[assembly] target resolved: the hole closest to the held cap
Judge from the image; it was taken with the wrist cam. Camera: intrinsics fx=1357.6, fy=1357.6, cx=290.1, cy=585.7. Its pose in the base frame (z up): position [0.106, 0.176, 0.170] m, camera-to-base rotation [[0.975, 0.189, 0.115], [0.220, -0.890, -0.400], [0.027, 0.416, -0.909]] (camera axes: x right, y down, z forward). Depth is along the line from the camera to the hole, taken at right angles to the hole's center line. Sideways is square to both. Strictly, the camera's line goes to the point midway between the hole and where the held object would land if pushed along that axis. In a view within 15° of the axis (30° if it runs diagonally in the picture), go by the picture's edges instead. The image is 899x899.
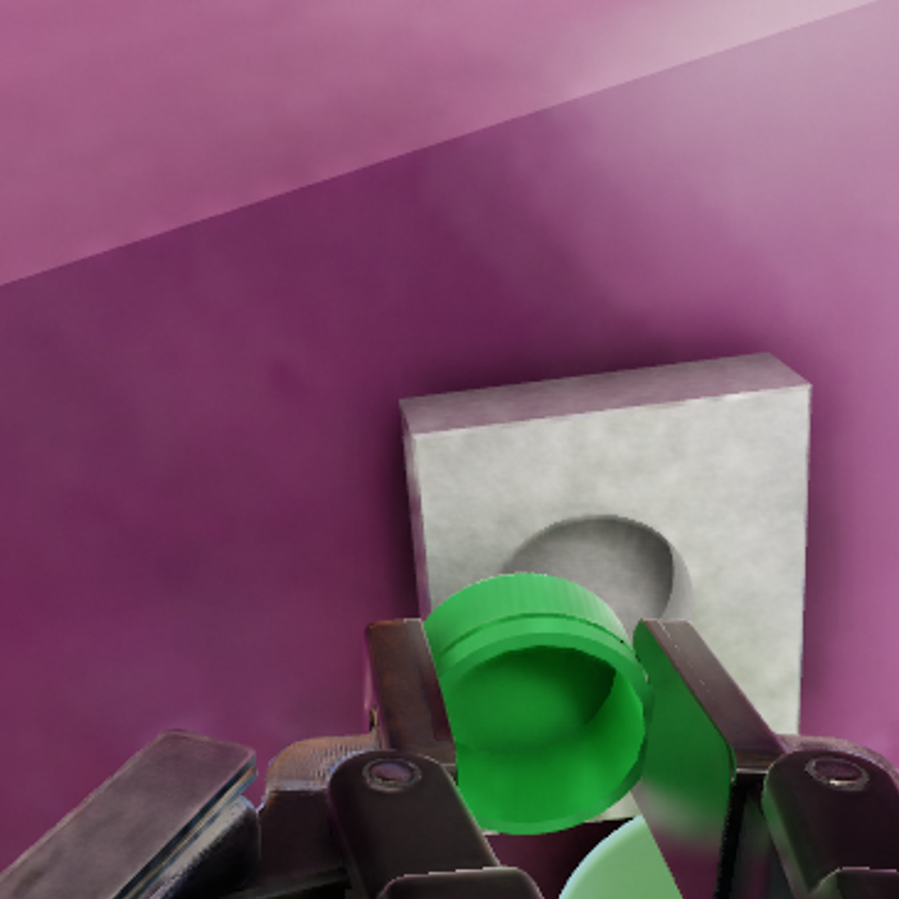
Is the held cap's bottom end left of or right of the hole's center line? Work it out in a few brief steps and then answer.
Leading end at (513, 664), hole at (588, 612)
Gap along the axis ≈ 18.2 mm
Pushed straight in, it lands at (491, 604)
Its miss has a component of 85.1 px left
Scale that way ≈ 7.11 px/mm
Offset = 85.1 / 7.11 = 12.0 mm
Answer: Left
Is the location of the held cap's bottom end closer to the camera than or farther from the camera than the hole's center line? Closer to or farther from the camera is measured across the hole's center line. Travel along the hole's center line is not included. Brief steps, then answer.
Leading end at (513, 664), hole at (588, 612)
Gap along the axis ≈ 18.2 mm
Pushed straight in, it lands at (491, 604)
Its miss has a component of 45.8 px closer to the camera
Scale that way ≈ 6.22 px/mm
Offset = 45.8 / 6.22 = 7.4 mm
Answer: Closer
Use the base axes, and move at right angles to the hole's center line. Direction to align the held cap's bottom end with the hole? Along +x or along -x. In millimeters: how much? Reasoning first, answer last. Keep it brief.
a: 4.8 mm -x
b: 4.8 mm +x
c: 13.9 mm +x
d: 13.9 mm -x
Move right ≈ 12.0 mm, along [0.78, 0.62, 0.00]
Move farther from the camera ≈ 7.4 mm, along [0.62, -0.78, 0.00]
x: 12.0 × 0.78 + 7.4 × 0.62 = 13.9 mm
Answer: c
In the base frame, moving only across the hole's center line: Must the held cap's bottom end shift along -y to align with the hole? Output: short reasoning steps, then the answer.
Move right ≈ 12.0 mm, along [0.78, 0.62, 0.00]
Move farther from the camera ≈ 7.4 mm, along [0.62, -0.78, 0.00]
y: 12.0 × 0.62 + 7.4 × -0.78 = 1.7 mm
Answer: No
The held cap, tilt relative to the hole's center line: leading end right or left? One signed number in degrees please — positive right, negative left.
3
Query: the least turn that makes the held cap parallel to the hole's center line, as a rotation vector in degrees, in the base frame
[-5, 0, 0]
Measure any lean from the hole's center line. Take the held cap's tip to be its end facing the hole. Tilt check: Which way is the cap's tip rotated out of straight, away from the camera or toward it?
The tip is rotated 4° toward the camera.
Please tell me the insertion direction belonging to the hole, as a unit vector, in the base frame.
[0.00, 0.00, -1.00]
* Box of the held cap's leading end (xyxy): [404, 567, 623, 753]
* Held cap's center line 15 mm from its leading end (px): (533, 731)
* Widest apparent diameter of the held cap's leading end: 221 px
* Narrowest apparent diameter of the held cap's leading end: 182 px
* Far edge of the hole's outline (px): (624, 694)
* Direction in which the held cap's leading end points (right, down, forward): [-0.01, -0.49, 0.87]
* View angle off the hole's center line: 29°
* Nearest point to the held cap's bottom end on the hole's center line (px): (619, 672)
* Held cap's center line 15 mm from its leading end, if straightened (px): (535, 722)
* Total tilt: 5°
